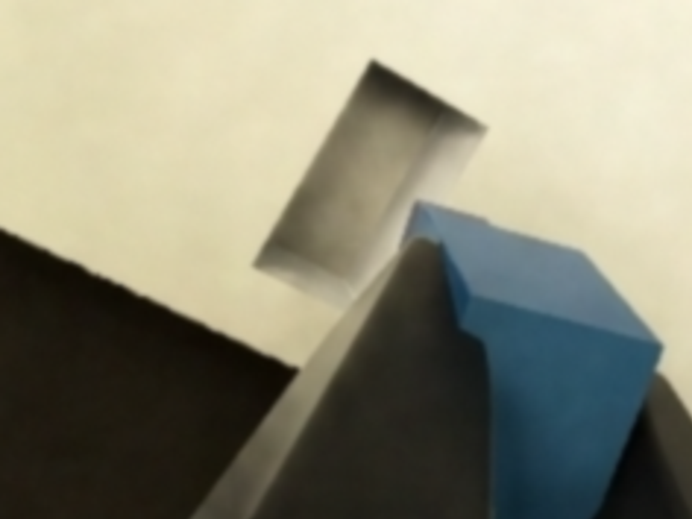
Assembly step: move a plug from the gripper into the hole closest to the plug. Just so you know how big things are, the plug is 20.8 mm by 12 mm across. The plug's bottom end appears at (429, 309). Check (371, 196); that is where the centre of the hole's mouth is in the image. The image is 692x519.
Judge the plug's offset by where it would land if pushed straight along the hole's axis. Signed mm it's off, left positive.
-0.6 mm
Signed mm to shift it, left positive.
0.6 mm
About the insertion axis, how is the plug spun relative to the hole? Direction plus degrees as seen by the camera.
CCW 13°
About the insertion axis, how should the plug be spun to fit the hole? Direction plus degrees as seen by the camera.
CW 13°
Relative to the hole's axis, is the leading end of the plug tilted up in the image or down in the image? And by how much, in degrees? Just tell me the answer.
4° up
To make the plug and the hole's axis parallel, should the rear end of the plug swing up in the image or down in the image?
up
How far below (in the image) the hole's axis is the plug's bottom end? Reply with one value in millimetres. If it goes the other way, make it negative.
4.7
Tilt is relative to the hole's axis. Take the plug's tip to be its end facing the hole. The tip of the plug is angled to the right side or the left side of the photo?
It is angled to the right side.
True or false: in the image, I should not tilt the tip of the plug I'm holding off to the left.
False
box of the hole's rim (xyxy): [250, 58, 489, 327]
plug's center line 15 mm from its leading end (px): (467, 394)
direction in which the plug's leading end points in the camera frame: [-0.23, -0.30, 0.93]
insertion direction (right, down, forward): [-0.29, -0.23, 0.93]
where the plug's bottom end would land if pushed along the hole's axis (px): (379, 244)
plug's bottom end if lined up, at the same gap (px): (420, 252)
